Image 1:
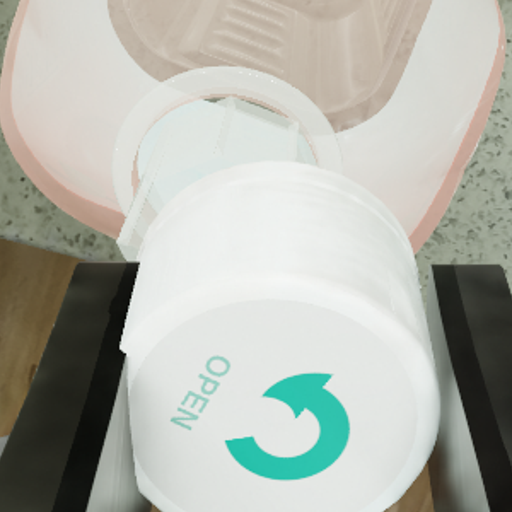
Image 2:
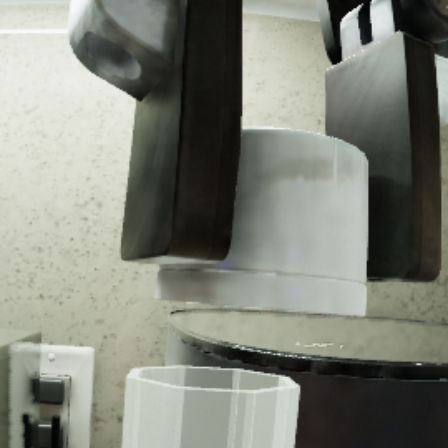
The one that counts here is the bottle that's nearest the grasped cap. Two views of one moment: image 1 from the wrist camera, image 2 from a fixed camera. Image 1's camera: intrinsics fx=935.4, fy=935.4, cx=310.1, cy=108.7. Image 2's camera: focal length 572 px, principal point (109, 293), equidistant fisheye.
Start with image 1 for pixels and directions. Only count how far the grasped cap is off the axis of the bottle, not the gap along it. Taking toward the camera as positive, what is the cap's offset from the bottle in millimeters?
1 mm
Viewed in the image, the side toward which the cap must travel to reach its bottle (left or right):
Left
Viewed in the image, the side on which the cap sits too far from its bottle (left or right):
Right
